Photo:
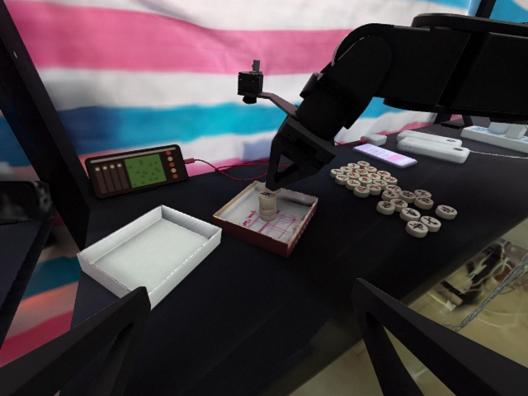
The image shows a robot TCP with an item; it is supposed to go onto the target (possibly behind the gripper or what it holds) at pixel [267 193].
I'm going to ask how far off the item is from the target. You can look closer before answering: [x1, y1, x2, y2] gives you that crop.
[210, 140, 310, 240]
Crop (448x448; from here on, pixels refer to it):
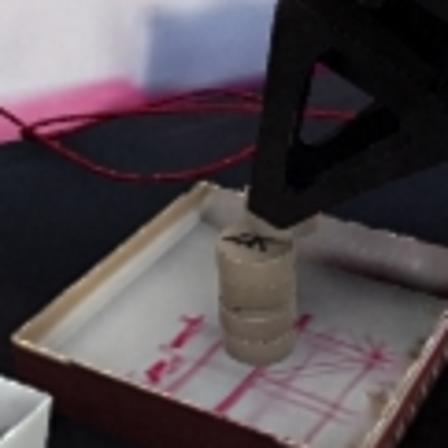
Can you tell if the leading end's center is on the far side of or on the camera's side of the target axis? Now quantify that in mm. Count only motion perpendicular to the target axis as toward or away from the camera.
Unclear from this view: somewhere between 0.0 mm and 10.0 mm to the far side. I'd look again from closer, or from another side.
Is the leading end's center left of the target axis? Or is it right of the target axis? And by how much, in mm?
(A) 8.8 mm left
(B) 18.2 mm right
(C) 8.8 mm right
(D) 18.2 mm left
C
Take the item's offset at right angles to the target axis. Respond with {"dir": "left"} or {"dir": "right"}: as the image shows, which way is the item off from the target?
{"dir": "right"}
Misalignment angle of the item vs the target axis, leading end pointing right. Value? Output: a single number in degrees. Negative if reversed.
-1.1
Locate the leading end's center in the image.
[282, 219]
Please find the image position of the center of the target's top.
[255, 240]
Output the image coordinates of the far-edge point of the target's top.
[256, 220]
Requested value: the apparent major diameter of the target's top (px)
79 px
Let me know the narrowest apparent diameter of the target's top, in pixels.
42 px
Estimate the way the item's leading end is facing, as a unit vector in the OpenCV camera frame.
[-0.02, 0.84, 0.55]
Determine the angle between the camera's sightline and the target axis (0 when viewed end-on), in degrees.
58.1 degrees
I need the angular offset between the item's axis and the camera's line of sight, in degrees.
59.0 degrees
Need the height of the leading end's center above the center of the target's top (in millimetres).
6.1 mm
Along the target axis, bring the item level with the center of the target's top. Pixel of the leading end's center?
[281, 235]
